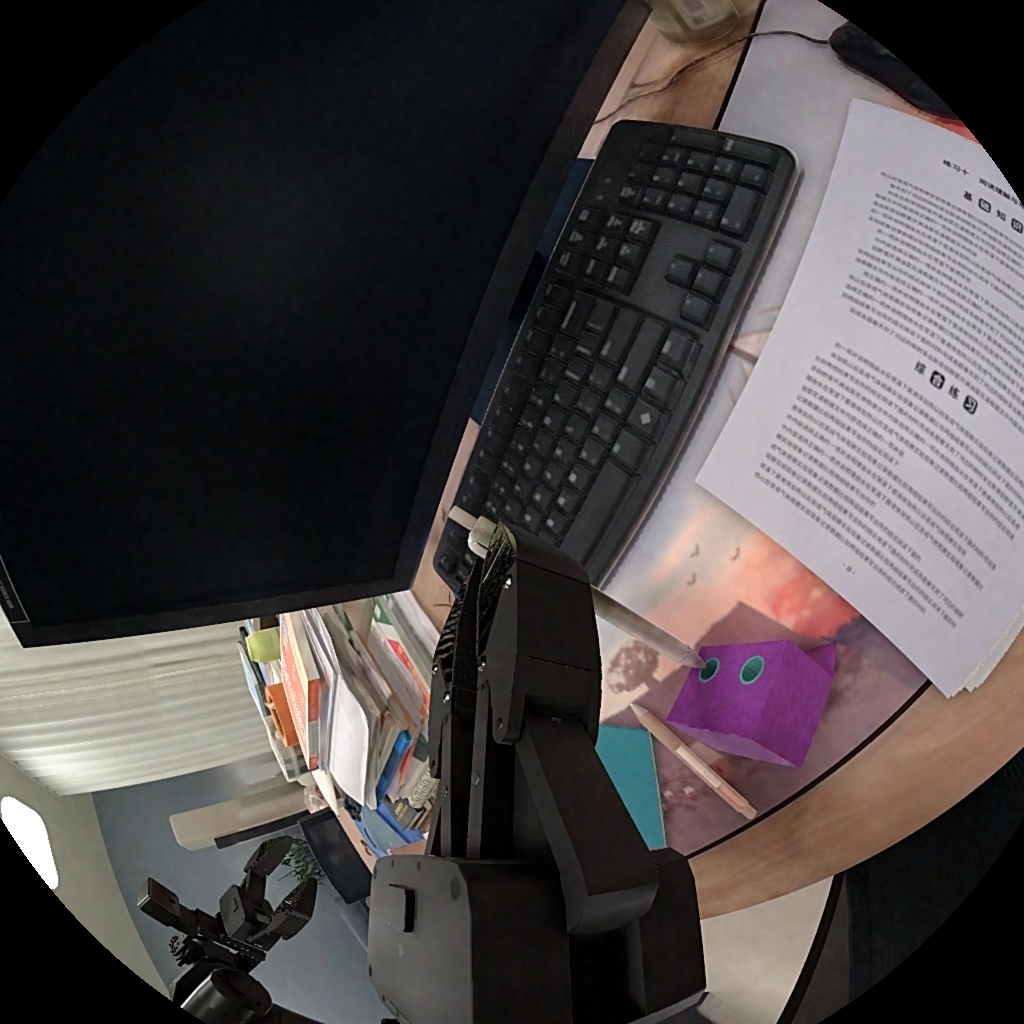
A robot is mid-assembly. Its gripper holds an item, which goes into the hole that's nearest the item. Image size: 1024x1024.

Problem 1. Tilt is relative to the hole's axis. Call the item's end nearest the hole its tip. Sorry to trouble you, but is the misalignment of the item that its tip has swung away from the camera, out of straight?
Yes
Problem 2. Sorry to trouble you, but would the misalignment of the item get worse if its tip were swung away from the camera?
Yes
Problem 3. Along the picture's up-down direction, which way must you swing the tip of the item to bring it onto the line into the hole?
Downward
